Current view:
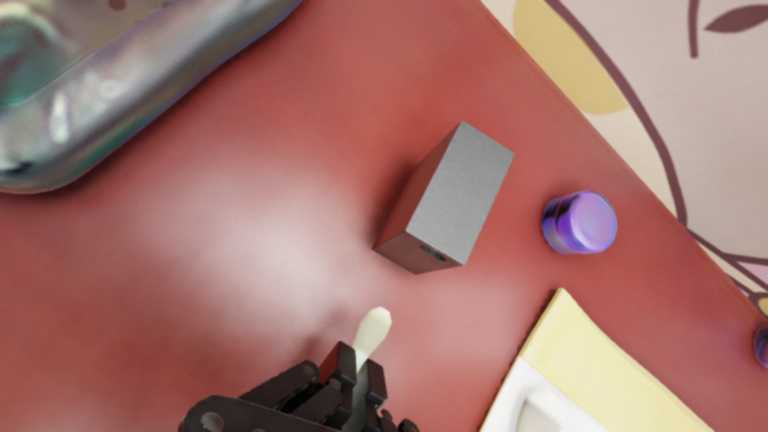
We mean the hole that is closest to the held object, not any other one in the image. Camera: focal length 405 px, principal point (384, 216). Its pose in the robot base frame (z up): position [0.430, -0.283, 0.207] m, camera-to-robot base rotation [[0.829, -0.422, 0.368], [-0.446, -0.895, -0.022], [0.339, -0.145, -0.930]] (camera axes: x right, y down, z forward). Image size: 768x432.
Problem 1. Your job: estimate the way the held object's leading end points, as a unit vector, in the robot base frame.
[0.85, 0.51, 0.13]
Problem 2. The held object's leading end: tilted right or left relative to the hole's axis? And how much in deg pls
5 deg right
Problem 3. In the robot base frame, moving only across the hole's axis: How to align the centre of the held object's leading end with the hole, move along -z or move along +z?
+z
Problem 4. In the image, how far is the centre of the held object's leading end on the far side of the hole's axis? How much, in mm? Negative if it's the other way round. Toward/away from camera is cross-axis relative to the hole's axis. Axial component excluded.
+4.2
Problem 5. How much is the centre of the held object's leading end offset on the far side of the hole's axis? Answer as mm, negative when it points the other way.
+4.2
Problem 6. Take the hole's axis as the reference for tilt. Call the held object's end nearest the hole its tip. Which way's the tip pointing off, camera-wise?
Toward the camera.
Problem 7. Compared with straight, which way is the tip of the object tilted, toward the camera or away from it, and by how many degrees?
Toward the camera, 6°
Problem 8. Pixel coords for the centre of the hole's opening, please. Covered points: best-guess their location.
(432, 253)
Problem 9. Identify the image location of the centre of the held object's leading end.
(385, 309)
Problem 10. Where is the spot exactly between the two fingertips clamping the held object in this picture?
(347, 366)
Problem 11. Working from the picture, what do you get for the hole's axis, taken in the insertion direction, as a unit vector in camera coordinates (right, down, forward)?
[0.45, -0.84, 0.30]
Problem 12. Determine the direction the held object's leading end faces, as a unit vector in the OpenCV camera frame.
[0.52, -0.83, 0.18]
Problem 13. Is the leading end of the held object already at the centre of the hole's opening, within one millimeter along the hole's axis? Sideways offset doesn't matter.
no
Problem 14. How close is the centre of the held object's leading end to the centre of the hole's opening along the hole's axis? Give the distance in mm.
27.0 mm
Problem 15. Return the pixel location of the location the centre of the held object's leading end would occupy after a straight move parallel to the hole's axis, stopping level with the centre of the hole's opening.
(415, 247)
